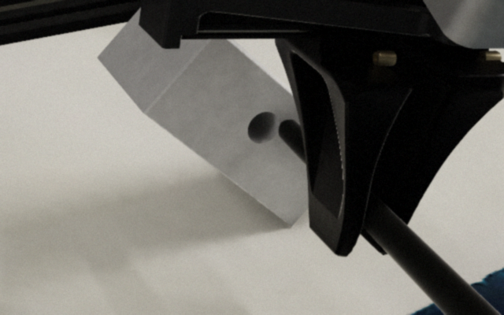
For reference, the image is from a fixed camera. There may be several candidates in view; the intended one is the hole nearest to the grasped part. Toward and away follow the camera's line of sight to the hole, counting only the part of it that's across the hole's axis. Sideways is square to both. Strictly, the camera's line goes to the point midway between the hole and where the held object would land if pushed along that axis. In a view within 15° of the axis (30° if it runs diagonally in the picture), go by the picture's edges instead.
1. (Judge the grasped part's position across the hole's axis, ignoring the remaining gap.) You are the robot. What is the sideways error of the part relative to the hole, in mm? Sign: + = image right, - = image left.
+5.9 mm
